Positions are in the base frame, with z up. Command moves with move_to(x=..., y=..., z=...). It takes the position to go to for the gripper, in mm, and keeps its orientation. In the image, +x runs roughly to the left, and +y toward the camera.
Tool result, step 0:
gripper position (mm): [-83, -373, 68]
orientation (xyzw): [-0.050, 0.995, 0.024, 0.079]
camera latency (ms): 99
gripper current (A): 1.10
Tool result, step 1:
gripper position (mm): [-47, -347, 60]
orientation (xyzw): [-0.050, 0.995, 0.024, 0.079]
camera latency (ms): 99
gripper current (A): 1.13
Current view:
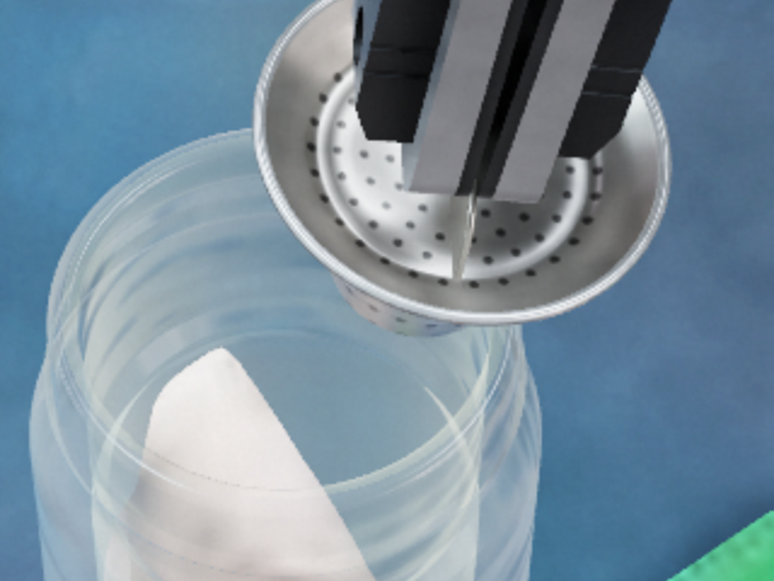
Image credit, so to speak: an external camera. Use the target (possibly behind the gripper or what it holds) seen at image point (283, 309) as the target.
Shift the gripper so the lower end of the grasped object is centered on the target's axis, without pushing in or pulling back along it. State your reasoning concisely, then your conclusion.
Now at [-47, -347, 60]
Move by [15, 4, 0]
x: -47 + 15 = -32
y: -347 + 4 = -343
z: 60 + 0 = 60
So: move_to(x=-32, y=-343, z=60)
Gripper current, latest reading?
1.13 A
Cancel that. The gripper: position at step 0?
[-83, -373, 68]
